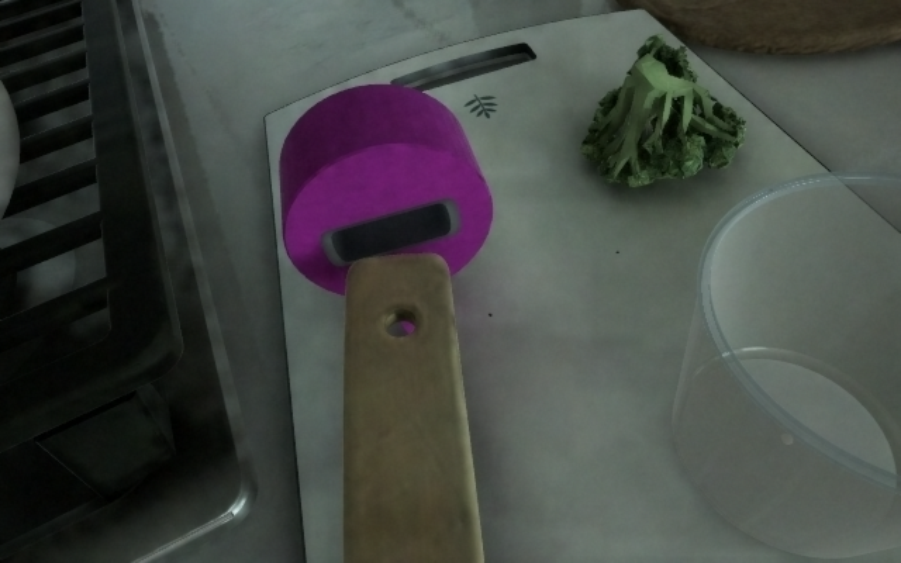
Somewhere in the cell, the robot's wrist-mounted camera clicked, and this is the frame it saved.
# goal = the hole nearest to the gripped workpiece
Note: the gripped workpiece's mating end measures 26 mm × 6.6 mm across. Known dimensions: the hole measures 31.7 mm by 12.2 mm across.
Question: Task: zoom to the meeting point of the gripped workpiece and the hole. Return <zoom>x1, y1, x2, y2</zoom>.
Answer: <zoom>230, 130, 660, 560</zoom>
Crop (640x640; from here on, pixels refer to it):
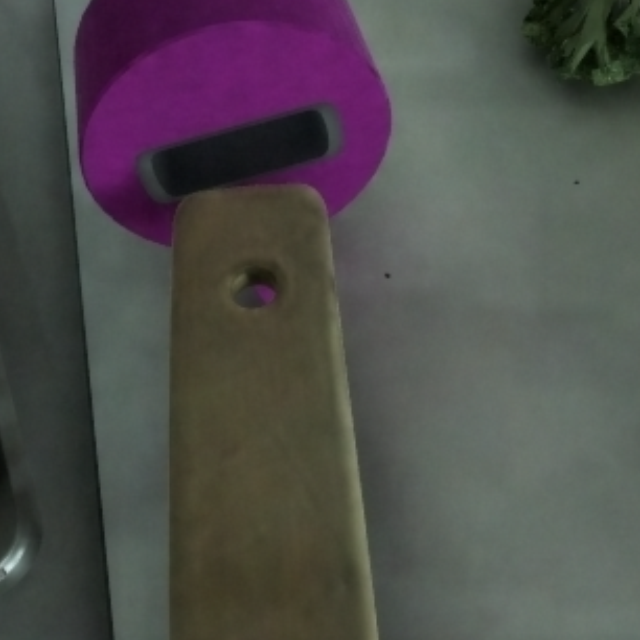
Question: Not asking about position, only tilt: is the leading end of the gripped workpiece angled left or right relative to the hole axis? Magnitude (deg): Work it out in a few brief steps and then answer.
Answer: Leading end at x=249, y=192
50 mm back along its center line: x=264, y=488
If it were straight, that would be at x=313, y=465
The difference has a component of 54.2 px left
At about 7.45 px/mm, that's 54.2 / 7.45 = 7.3 mm
Its back end leans asin(7.3 / 50) = 8° that way, so its leading end points right
Final answer: Right, 8°
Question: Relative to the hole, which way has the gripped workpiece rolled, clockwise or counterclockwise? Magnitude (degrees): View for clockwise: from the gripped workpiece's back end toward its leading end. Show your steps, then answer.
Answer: Across its leading end, its midline runs from x=186, y=197 to x=313, y=186
Matched to the hole, that would run from x=187, y=201 to x=312, y=182
So it's rolled about 7° clockwise
Final answer: Clockwise, 7°
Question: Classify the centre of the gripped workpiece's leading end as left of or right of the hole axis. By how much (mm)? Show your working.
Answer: Leading end at x=249, y=192, hole at x=242, y=154
Gap along the axis ≈ 9.2 mm
Pushed straight in, it lands at x=241, y=154
Its miss has a component of 1.2 px left
Scale that way ≈ 5.61 px/mm
Offset = 1.2 / 5.61 = 0.2 mm
Final answer: Left, 0.2 mm
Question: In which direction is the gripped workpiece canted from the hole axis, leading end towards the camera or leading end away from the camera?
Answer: Towards
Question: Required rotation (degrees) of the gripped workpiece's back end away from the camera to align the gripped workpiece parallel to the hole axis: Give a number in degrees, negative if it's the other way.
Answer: -6
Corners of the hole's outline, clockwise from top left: x=145, y=155, x=322, y=106, x=332, y=153, x=167, y=199
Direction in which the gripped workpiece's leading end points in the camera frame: [-0.09, -0.84, 0.54]
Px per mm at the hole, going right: 5.6
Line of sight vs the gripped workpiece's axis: 55°
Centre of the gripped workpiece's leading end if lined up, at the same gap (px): x=251, y=192
